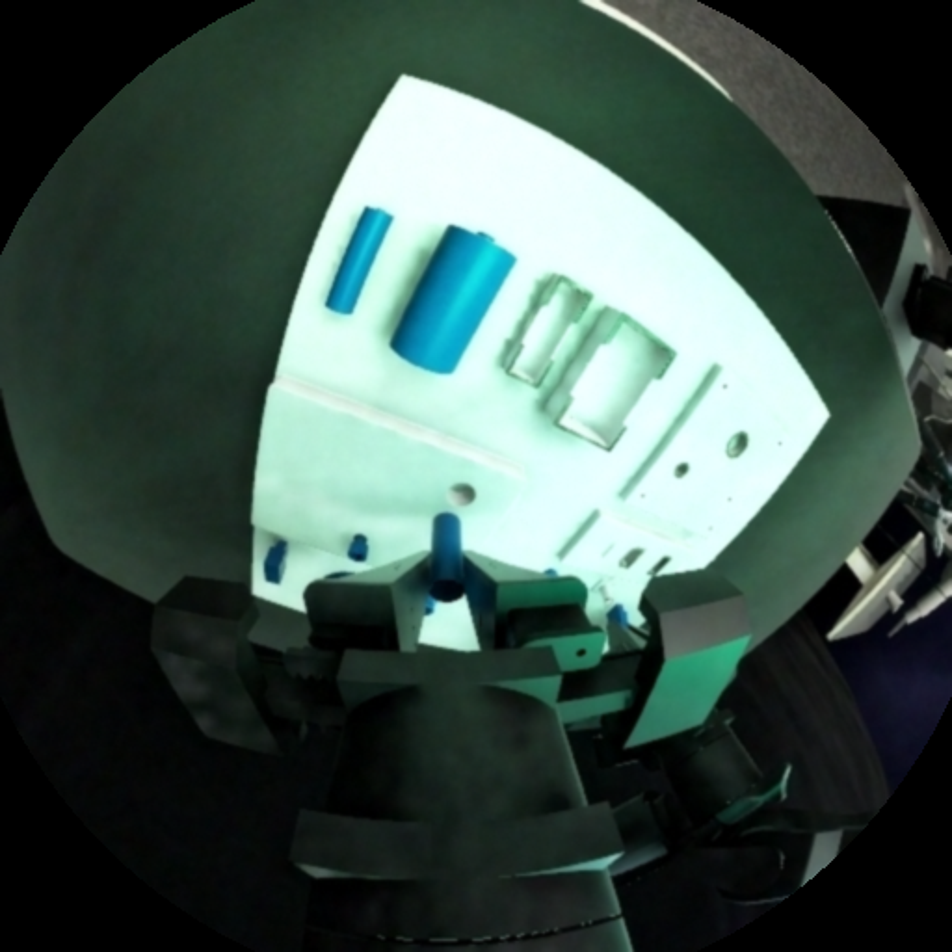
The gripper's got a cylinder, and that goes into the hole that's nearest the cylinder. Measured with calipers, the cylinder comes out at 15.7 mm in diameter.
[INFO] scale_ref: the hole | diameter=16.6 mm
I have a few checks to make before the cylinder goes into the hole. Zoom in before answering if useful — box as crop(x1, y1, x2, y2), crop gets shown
crop(360, 430, 550, 620)
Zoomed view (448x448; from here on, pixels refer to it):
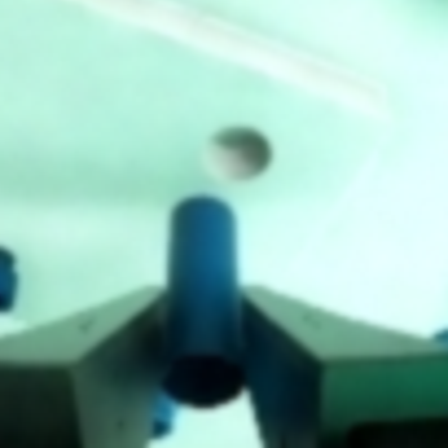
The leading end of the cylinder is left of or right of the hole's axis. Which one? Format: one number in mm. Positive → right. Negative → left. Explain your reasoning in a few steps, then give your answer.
Leading end at (202, 221), hole at (236, 155)
Gap along the axis ≈ 17.1 mm
Pushed straight in, it lands at (202, 174)
Its miss has a component of 34.8 px left
Scale that way ≈ 4.12 px/mm
Offset = 34.8 / 4.12 = 8.4 mm
Answer: -8.4
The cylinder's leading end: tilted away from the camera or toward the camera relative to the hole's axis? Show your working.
Leading end at (202, 221)
30 mm back along its center line: (202, 313)
If it were straight, that would be at (204, 320)
The difference has a component of 6.8 px toward the camera
At about 3.22 px/mm, that's 6.8 / 3.22 = 2.1 mm
Its back end leans asin(2.1 / 30) = 4° that way, so its leading end points away from the camera
Answer: Away
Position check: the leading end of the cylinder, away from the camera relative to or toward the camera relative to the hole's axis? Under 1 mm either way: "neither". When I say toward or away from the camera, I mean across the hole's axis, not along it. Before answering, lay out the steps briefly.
Leading end at (202, 221), hole at (236, 155)
Gap along the axis ≈ 17.1 mm
Pushed straight in, it lands at (202, 174)
Its miss has a component of 18.0 px away from the camera
Scale that way ≈ 3.21 px/mm
Offset = 18.0 / 3.21 = 5.6 mm
Answer: Away
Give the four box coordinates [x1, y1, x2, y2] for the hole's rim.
[201, 127, 271, 182]
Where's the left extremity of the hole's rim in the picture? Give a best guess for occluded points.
(201, 156)
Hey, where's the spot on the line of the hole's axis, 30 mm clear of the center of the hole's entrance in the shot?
(241, 241)
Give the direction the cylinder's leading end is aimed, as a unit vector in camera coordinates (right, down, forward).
[-0.06, -0.51, 0.85]
